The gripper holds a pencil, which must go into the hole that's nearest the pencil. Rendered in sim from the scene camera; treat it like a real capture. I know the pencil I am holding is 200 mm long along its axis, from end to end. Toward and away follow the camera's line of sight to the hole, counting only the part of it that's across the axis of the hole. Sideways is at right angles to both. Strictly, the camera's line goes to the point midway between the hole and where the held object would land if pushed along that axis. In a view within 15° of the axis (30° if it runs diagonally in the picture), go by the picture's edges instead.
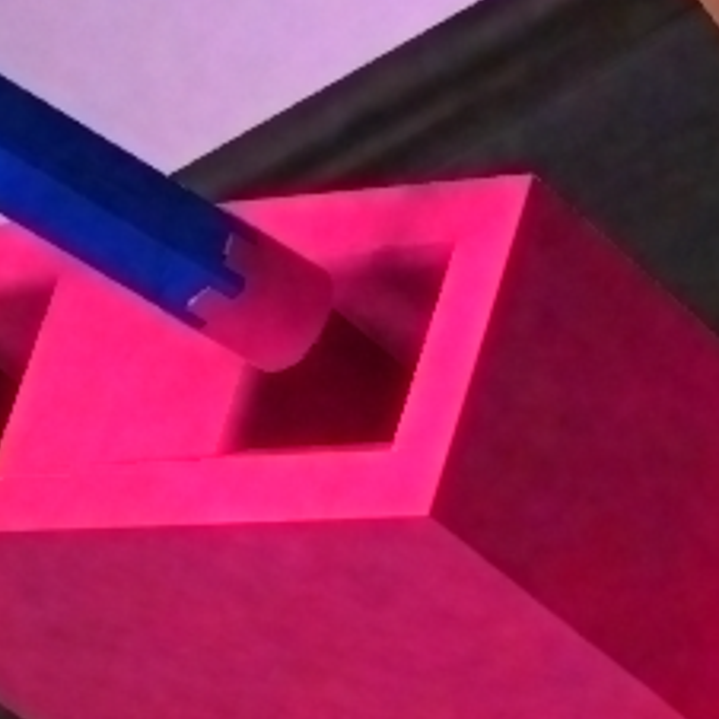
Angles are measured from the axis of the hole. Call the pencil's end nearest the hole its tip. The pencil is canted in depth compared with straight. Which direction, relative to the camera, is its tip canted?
Toward the camera

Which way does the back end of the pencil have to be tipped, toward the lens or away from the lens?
Toward the lens

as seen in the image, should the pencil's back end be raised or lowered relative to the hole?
it should be raised.

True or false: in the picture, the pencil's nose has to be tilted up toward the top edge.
False

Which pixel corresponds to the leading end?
(299, 323)

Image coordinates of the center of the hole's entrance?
(334, 350)

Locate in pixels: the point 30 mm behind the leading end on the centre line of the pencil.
(44, 170)

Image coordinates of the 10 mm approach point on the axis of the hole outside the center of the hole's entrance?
(266, 295)

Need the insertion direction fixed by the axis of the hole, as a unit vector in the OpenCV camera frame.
[0.60, 0.51, 0.62]

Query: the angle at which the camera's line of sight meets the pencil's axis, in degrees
58°

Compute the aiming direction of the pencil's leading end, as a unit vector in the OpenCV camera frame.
[0.72, 0.46, 0.52]

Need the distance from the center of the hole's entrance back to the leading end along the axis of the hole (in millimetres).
5.1 mm

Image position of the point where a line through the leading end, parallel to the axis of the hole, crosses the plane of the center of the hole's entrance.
(333, 350)

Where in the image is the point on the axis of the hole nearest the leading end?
(300, 322)
